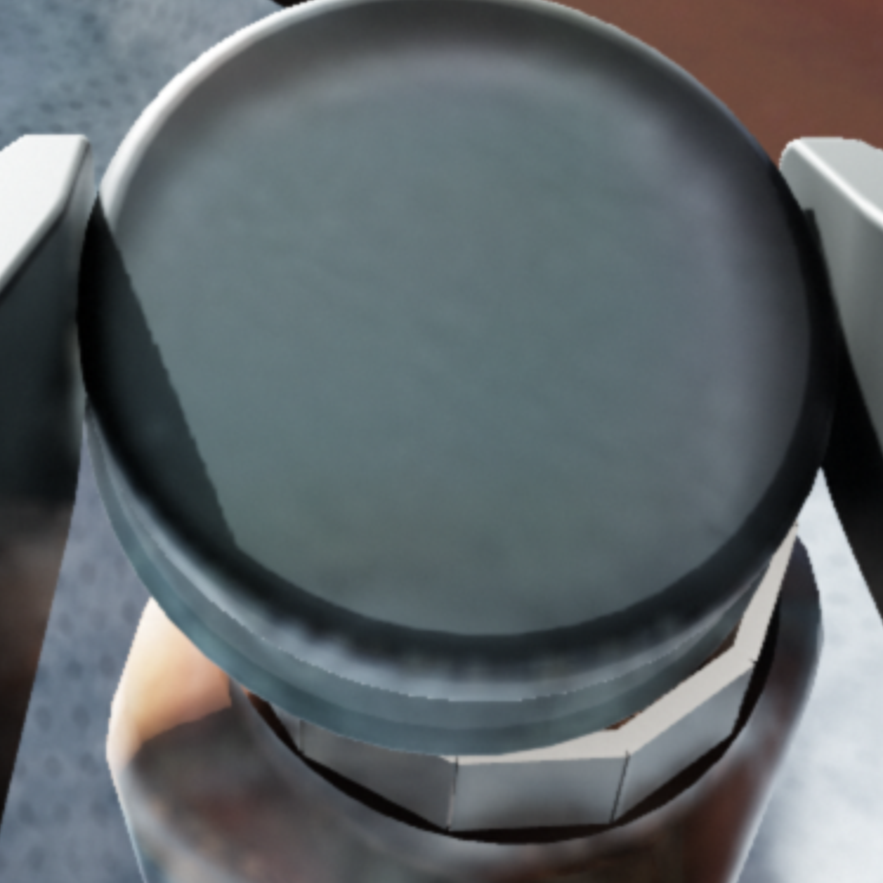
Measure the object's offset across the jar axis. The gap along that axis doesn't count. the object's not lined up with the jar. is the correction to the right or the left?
to the right
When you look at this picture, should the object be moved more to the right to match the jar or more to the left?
right
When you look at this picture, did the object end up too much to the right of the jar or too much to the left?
left
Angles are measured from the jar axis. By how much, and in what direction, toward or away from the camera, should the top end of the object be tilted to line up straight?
8° away from the camera
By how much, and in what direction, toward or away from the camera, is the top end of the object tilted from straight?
8° toward the camera
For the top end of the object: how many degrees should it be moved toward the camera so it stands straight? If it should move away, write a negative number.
-8°
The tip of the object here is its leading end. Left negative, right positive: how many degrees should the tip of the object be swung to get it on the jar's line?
3°
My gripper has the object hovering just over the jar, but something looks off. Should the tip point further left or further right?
Further right.
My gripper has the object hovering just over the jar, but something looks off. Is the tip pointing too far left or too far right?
Too far left.
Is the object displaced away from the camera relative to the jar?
Yes
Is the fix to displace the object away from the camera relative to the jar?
No
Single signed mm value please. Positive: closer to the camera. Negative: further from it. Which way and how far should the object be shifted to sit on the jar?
1.2
